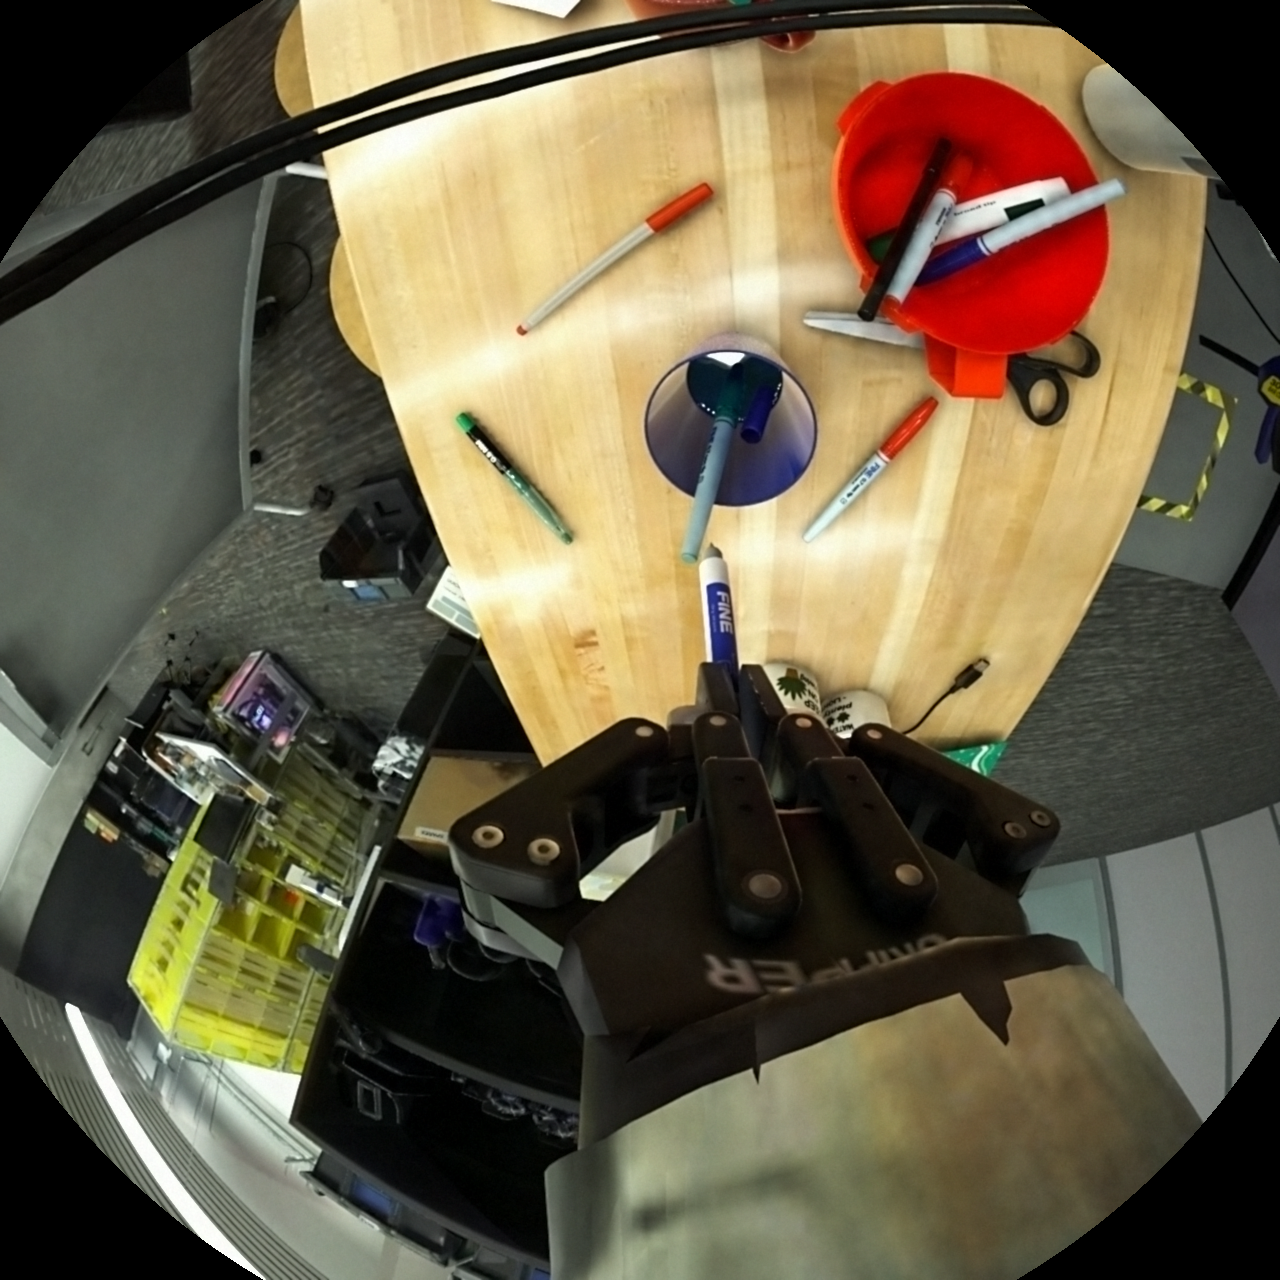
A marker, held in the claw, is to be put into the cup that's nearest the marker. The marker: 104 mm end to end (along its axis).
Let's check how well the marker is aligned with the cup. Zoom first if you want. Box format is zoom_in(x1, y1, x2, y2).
zoom_in(490, 290, 900, 700)
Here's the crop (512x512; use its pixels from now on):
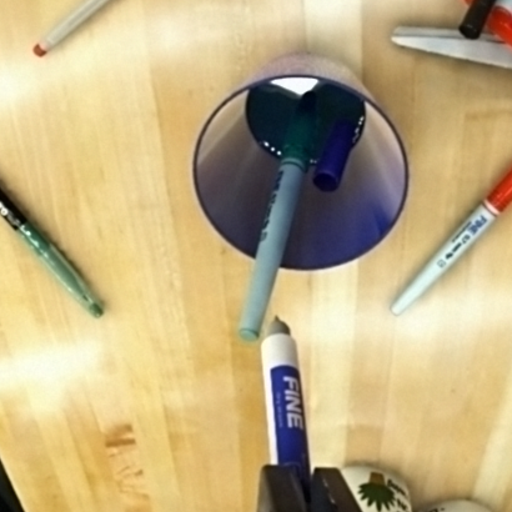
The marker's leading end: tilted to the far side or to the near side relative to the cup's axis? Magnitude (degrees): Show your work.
Leading end at (276, 315)
50 mm back along its center line: (287, 431)
If it were straight, that would be at (262, 416)
The difference has a component of 14.0 px to the far side
At about 2.46 px/mm, that's 14.0 / 2.46 = 5.7 mm
Its rear end leans asin(5.7 / 50) = 7° that way, so its leading end points to the near side
So: near side, 7°
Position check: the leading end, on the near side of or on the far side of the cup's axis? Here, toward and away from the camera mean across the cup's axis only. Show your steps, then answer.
Leading end at (276, 315), cup at (300, 179)
Gap along the axis ≈ 44.7 mm
Pushed straight in, it lands at (283, 252)
Its miss has a component of 74.9 px to the far side
Scale that way ≈ 2.28 px/mm
Offset = 74.9 / 2.28 = 32.9 mm
So: far side
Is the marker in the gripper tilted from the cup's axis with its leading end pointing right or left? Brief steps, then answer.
Leading end at (276, 315)
50 mm back along its center line: (287, 431)
If it were straight, that would be at (262, 416)
The difference has a component of 26.4 px right
At about 3.45 px/mm, that's 26.4 / 3.45 = 7.7 mm
Its rear end leans asin(7.7 / 50) = 9° that way, so its leading end points left
So: left
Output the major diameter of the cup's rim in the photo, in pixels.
209 px
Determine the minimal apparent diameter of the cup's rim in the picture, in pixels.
187 px
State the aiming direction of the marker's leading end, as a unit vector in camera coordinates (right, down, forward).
[0.02, -0.80, 0.60]
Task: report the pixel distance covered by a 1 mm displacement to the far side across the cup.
2.4
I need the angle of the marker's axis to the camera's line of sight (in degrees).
42°
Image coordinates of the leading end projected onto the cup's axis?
(295, 233)
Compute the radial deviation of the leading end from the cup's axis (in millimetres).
32.9 mm
